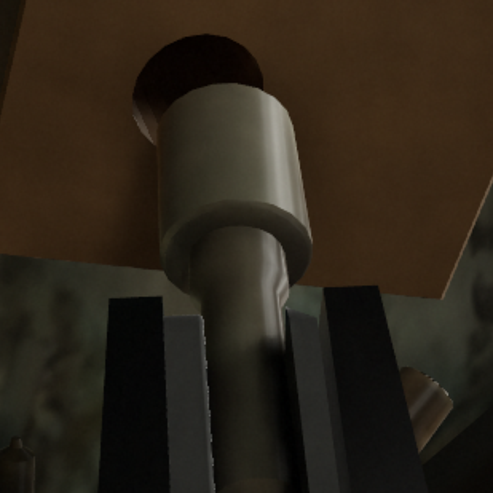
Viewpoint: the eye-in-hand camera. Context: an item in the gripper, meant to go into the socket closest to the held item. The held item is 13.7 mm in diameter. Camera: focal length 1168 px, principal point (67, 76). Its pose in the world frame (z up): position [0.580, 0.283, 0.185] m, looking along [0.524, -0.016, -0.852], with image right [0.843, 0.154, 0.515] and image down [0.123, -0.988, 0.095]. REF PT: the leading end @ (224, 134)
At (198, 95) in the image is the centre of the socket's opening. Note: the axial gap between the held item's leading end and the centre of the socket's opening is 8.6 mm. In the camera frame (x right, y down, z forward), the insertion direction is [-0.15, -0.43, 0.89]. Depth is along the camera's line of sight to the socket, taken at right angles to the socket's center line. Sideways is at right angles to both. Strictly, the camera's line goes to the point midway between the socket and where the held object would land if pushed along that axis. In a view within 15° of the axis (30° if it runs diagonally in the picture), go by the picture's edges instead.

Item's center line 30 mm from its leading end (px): (246, 372)
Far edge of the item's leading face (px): (250, 178)
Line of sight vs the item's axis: 41°
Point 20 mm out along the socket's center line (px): (251, 191)
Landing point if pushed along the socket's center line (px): (202, 96)
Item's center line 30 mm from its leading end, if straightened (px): (325, 313)

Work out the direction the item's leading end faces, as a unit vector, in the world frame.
[0.38, 0.60, -0.71]

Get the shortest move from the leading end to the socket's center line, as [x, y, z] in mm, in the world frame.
[-0.5, 0.0, -0.2]

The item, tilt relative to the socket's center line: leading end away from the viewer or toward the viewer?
Toward

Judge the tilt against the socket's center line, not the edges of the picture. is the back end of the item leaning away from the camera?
yes

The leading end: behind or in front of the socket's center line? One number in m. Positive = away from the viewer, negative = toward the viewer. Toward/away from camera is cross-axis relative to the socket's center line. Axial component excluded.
0.0003

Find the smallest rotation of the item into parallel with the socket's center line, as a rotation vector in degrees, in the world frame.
[-14, 7, -2]

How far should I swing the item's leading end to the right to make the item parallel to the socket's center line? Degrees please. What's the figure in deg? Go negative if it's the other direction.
-15

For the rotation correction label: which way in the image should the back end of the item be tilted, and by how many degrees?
Right, 15°

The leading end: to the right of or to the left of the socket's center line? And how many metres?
Right, 0.0004 m

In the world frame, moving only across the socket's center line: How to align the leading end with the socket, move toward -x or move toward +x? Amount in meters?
-x, 0.0005 m
